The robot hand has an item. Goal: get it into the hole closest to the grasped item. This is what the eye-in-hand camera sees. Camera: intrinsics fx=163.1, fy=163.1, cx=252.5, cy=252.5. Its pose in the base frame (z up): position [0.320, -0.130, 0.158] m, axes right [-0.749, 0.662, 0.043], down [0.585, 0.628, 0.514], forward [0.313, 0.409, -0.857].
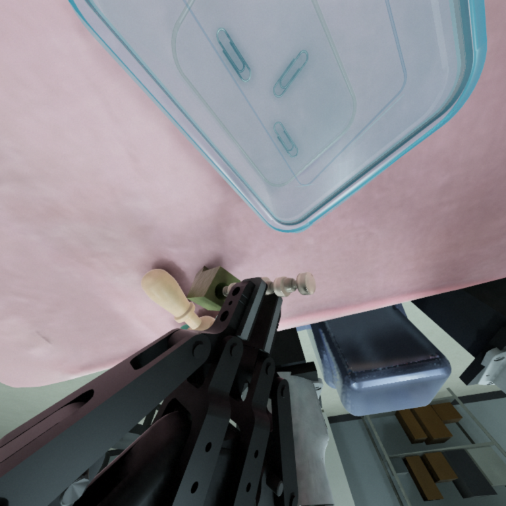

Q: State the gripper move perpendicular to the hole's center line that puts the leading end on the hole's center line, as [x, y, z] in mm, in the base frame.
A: [0.4, -1.7, 0.6]
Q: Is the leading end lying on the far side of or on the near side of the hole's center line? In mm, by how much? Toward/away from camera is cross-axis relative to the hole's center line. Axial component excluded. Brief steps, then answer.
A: Leading end at (225, 291), hole at (222, 291)
Gap along the axis ≈ 2.5 mm
Pushed straight in, it lands at (224, 291)
Its miss has a component of 1.7 px to the far side
Scale that way ≈ 0.96 px/mm
Offset = 1.7 / 0.96 = 1.8 mm
Answer: far side, 1.8 mm
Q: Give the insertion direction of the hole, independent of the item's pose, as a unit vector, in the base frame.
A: [0.85, 0.00, -0.53]
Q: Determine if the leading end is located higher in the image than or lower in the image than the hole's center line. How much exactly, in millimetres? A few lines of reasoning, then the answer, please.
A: Leading end at (225, 291), hole at (222, 291)
Gap along the axis ≈ 2.5 mm
Pushed straight in, it lands at (224, 291)
Its miss has a component of 0.5 px toward the bottom of the picture
Scale that way ≈ 1.13 px/mm
Offset = 0.5 / 1.13 = 0.4 mm
Answer: lower, 0.4 mm
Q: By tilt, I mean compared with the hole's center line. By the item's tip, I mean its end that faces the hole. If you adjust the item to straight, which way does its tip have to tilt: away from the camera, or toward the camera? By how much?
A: Away from the camera, 3 degrees
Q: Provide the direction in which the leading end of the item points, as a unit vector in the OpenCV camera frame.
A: [-0.70, 0.21, 0.68]
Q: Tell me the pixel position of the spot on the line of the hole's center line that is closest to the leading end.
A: (224, 291)
